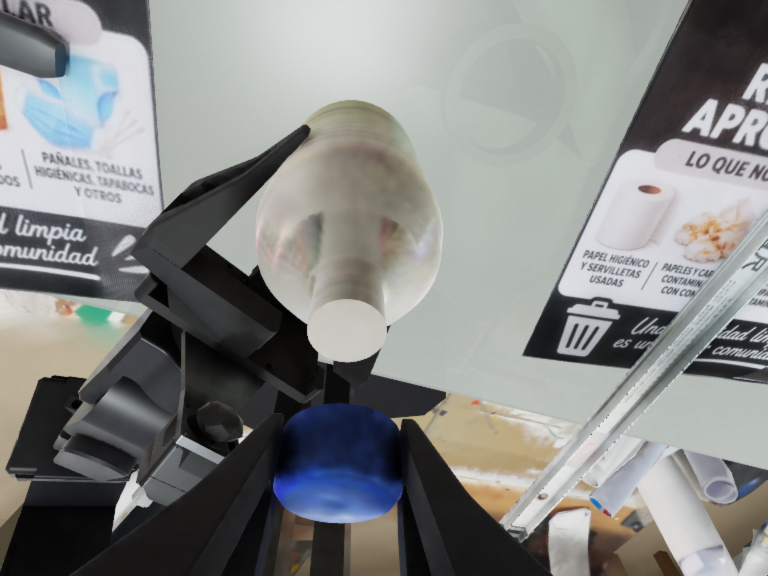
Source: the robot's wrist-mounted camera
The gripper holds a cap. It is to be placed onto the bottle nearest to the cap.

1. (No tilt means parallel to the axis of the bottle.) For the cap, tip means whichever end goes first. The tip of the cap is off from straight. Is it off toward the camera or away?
toward
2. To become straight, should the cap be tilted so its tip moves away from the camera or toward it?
It should be tilted so its tip moves away from the camera.
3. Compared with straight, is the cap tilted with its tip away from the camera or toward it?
It's tilted with its tip toward the camera.
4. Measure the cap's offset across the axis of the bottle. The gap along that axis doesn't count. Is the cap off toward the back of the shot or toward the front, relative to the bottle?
Toward the back
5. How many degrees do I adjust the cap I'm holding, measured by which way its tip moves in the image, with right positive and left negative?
-2°
